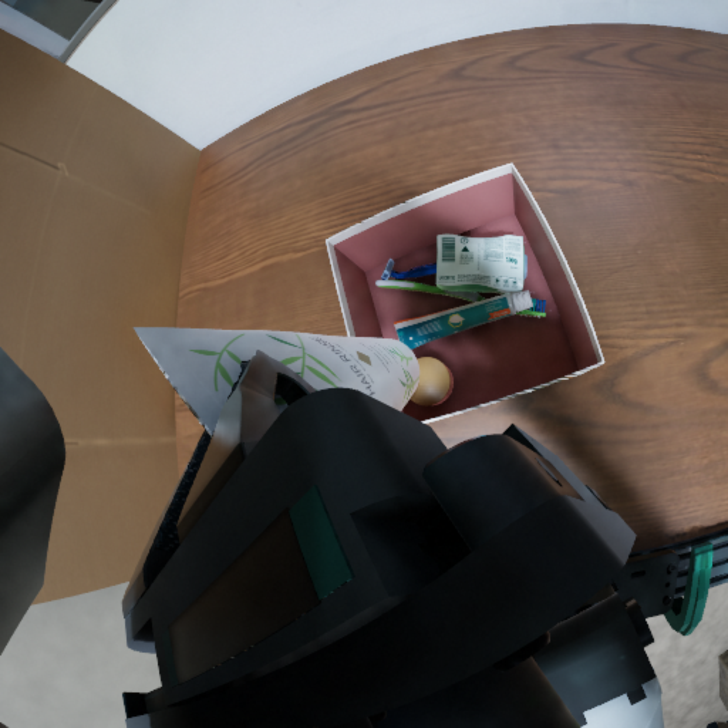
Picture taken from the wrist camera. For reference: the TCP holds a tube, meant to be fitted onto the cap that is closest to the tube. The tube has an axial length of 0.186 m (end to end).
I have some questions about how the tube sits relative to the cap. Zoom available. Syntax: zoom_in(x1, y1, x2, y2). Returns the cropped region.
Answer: zoom_in(180, 190, 550, 560)
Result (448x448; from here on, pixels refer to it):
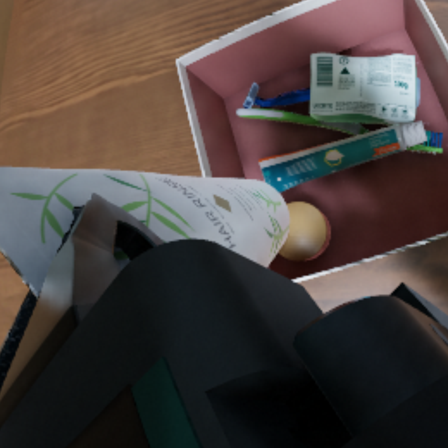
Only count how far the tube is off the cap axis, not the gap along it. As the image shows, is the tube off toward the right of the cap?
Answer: No
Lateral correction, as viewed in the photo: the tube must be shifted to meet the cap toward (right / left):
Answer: Right
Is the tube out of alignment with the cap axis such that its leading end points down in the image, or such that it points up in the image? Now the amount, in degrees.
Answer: 10 degrees up
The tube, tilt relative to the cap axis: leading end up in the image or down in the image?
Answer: Up
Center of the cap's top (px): (297, 230)
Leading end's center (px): (249, 220)
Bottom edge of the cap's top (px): (297, 261)
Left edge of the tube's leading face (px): (210, 222)
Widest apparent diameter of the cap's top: 60 px
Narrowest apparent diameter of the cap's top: 57 px
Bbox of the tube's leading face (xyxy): [211, 179, 290, 261]
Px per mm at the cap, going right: 1.2
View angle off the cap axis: 14 degrees
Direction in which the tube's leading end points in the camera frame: [0.29, -0.05, 0.96]
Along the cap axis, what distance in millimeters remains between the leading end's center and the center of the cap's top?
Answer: Unclear from nearly end-on: probably 89 to 124 mm. A side view would settle it.
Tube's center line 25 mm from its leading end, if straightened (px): (233, 216)
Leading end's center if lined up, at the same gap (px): (259, 218)
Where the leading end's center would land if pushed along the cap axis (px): (290, 232)
